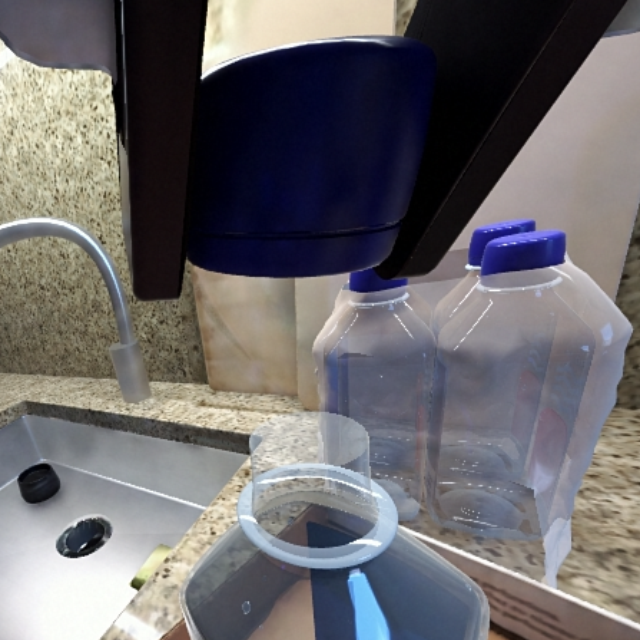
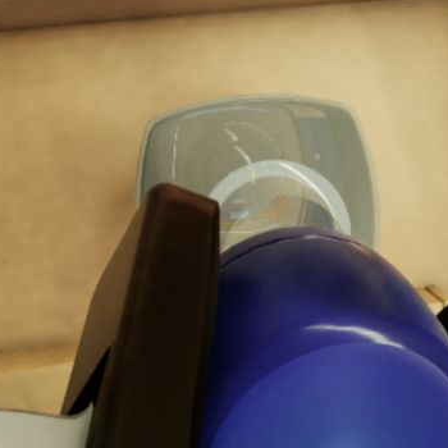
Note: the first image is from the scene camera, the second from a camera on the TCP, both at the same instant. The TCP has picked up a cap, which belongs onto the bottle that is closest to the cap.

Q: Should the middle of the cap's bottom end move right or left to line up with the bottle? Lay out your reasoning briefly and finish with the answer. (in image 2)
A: Leading end at (290, 336), bottle at (286, 258)
Gap along the axis ≈ 36.3 mm
Pushed straight on, it lands at (261, 266)
Its miss has a component of 24.4 px left
Scale that way ≈ 5.48 px/mm
Offset = 24.4 / 5.48 = 4.5 mm
So: Right

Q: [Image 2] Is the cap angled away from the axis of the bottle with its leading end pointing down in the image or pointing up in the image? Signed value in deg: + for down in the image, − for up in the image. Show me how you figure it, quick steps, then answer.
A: Leading end at (290, 336)
10 mm back along its center line: (310, 385)
If it were straight, that would be at (303, 367)
The difference has a component of 18.6 px down in the image
At about 8.99 px/mm, that's 18.6 / 8.99 = 2.1 mm
Its rear end leans asin(2.1 / 10) = 12° that way, so its leading end points up in the image
So: -12

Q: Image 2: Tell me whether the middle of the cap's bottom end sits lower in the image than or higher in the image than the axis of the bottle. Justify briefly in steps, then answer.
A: Leading end at (290, 336), bottle at (286, 258)
Gap along the axis ≈ 36.3 mm
Pushed straight on, it lands at (261, 266)
Its miss has a component of 7.2 px down in the image
Scale that way ≈ 5.46 px/mm
Offset = 7.2 / 5.46 = 1.3 mm
So: Lower

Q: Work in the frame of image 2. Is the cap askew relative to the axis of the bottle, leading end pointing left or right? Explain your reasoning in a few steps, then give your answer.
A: Leading end at (290, 336)
10 mm back along its center line: (310, 385)
If it were straight, that would be at (303, 367)
The difference has a component of 6.8 px right
At about 9.04 px/mm, that's 6.8 / 9.04 = 0.8 mm
Its rear end leans asin(0.8 / 10) = 5° that way, so its leading end points left
So: Left
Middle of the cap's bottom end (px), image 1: (280, 255)
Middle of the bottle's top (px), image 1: (306, 437)
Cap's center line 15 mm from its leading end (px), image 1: (294, 137)
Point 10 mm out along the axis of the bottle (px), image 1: (303, 393)
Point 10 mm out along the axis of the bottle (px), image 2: (294, 272)
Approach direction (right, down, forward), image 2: [-0.16, -0.04, 0.99]
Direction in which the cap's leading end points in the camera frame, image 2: [-0.23, -0.25, 0.94]
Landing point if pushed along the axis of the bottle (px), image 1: (296, 448)

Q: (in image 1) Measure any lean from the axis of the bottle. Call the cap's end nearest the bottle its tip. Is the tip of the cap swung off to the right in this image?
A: No.

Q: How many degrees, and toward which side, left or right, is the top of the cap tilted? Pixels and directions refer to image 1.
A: 12 degrees, right

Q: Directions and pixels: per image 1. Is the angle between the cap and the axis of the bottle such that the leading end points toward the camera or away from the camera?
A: Away

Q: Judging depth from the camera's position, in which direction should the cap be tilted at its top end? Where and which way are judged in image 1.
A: Away from the camera's position
